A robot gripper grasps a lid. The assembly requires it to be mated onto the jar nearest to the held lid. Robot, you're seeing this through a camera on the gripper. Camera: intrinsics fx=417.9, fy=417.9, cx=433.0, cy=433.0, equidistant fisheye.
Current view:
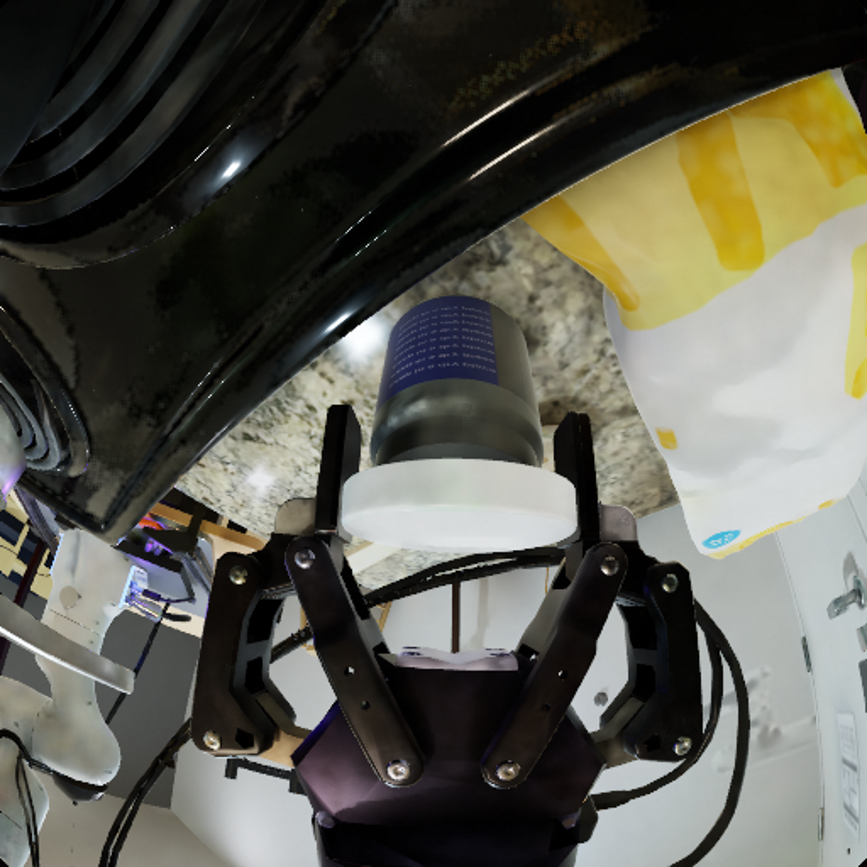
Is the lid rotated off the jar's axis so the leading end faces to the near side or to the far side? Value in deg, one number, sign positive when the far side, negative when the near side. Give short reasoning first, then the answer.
If it were straight, the lid would be seen about 58° from end-on
It's seen about 75° from end-on
Its back end leans 75 - 58 = 17° to the far side, so its leading end points to the near side
Answer: -17
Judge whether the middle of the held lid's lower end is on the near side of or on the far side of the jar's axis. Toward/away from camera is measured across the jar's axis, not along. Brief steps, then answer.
Leading end at (459, 498), jar at (456, 497)
Gap along the axis ≈ 12.4 mm
Pushed straight on, it lands at (460, 463)
Its miss has a component of 34.4 px to the near side
Scale that way ≈ 1.76 px/mm
Offset = 34.4 / 1.76 = 19.5 mm
Answer: near side
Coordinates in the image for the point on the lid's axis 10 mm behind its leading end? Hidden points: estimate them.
(458, 533)
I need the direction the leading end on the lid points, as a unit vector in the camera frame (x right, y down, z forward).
[0.04, -0.91, 0.41]
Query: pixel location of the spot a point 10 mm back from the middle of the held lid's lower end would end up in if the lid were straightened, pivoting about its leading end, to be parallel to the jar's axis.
(458, 529)
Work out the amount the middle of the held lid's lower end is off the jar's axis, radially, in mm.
19.6 mm
